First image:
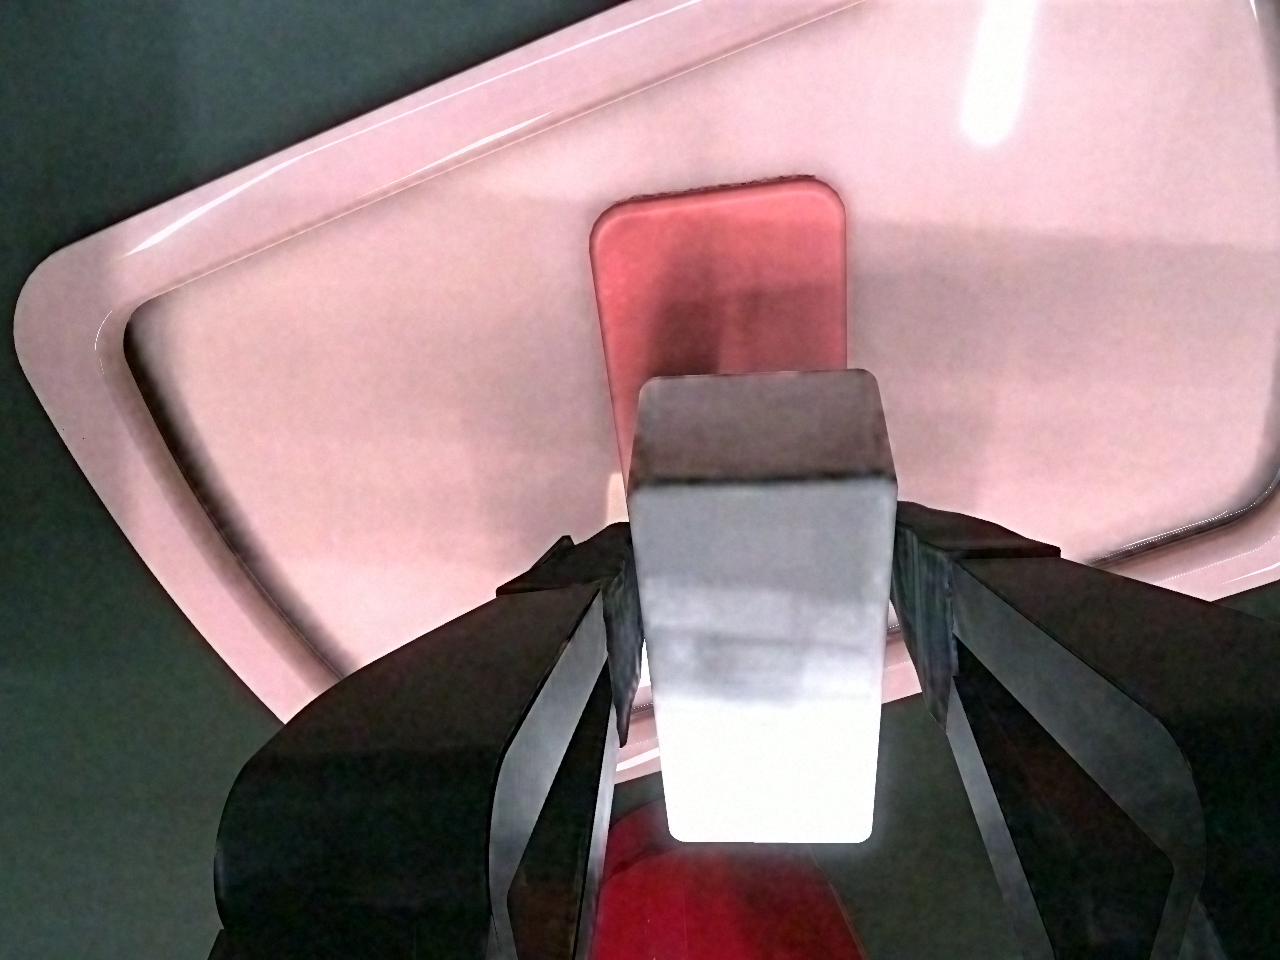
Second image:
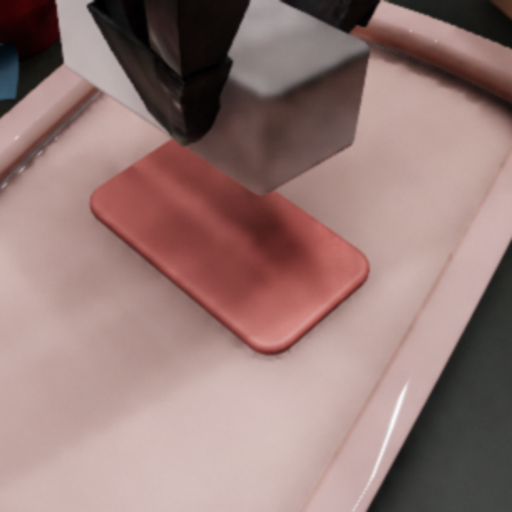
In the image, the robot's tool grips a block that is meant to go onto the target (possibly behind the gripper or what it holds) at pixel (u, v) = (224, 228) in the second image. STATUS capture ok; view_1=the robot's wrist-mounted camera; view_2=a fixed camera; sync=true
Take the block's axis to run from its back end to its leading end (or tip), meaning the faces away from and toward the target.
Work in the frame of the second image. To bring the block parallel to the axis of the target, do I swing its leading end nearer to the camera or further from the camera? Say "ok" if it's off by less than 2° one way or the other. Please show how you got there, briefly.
Leading end at [201, 108]
10 mm back along its center line: [201, 69]
If it were straight, that would be at [199, 73]
The difference has a component of 4.0 px further from the camera
At about 2.75 px/mm, that's 4.0 / 2.75 = 1.5 mm
Its back end leans asin(1.5 / 10) = 9° that way, so its leading end points nearer to the camera
So: further

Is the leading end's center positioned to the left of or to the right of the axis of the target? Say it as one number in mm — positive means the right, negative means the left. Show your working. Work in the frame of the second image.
Leading end at [201, 108], target at [224, 228]
Gap along the axis ≈ 37.1 mm
Pushed straight on, it lands at [207, 213]
Its miss has a component of 16.7 px to the left
Scale that way ≈ 3.58 px/mm
Offset = 16.7 / 3.58 = 4.7 mm
So: -4.7

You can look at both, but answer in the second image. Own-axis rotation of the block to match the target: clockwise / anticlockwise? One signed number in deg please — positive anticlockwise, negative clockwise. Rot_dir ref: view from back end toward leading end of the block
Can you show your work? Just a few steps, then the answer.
Across its leading end, its midline runs from [152, 130] to [246, 86]
Matched to the target, that would run from [153, 131] to [245, 86]
So it's rolled about 1° clockwise
So: 1

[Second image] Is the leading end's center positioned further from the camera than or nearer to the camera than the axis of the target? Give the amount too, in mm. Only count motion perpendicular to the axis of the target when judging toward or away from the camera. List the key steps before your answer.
The second image: leading end at [201, 108], target at [224, 228]
The first image: leading end at [762, 564], target at [731, 404]
Let g be the gap along the axis, d the offset away from the second image's camera, and s the offset to the right in the second image
s ≈ -4.7 mm
In the second image it looks 29.1 mm out along the axis: 0.66 g + 0.75 d + 0.01 s = 29.1
In the first image it looks -1.8 mm across the axis (right is positive): -0.78 d - 0.63 s = -1.8
Solving: g = 37.2 mm, d = 6.1 mm
So: further, 6.1 mm
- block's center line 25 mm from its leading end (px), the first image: [766, 691]
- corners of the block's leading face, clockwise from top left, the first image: [644, 372], [872, 362], [853, 714], [680, 715]
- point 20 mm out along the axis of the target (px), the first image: [747, 463]
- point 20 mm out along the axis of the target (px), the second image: [222, 176]
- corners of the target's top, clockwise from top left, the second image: [77, 197], [187, 124], [383, 262], [271, 359]
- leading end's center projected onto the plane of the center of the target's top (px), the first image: [730, 440]
